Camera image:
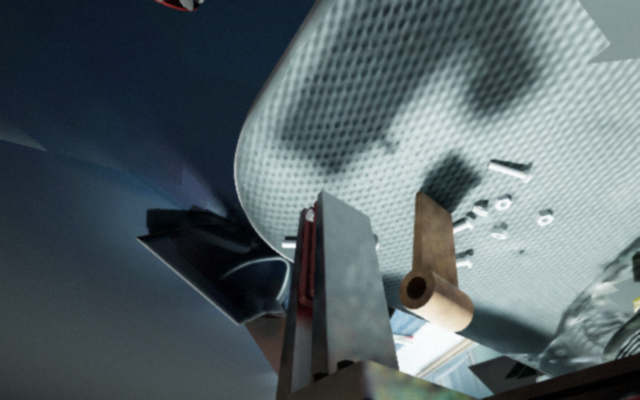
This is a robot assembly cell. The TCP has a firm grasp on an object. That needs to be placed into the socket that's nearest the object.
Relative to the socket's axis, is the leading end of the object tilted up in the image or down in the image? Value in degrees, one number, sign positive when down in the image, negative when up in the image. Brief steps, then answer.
Leading end at (375, 244)
30 mm back along its center line: (319, 218)
If it were straight, that would be at (321, 210)
The difference has a component of 8.7 px down in the image
At about 2.58 px/mm, that's 8.7 / 2.58 = 3.4 mm
Its rear end leans asin(3.4 / 30) = 7° that way, so its leading end points up in the image
Final answer: -7
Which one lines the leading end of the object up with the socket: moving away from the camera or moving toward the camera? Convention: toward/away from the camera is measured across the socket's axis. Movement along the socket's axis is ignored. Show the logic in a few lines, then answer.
Leading end at (375, 244), socket at (416, 287)
Gap along the axis ≈ 21.8 mm
Pushed straight in, it lands at (409, 266)
Its miss has a component of 16.8 px away from the camera
Scale that way ≈ 1.67 px/mm
Offset = 16.8 / 1.67 = 10.1 mm
Final answer: Toward
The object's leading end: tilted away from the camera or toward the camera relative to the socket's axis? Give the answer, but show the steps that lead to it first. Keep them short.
If it were straight, the object would be seen about 54° from end-on
It's seen about 51° from end-on
Its rear end leans 54 - 51 = 3° toward the camera, so its leading end points away from the camera
Final answer: Away
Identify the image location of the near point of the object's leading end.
(381, 247)
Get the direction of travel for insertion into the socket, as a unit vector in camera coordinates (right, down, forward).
[0.77, 0.50, 0.39]
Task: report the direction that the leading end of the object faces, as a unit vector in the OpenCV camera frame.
[0.80, 0.39, 0.46]
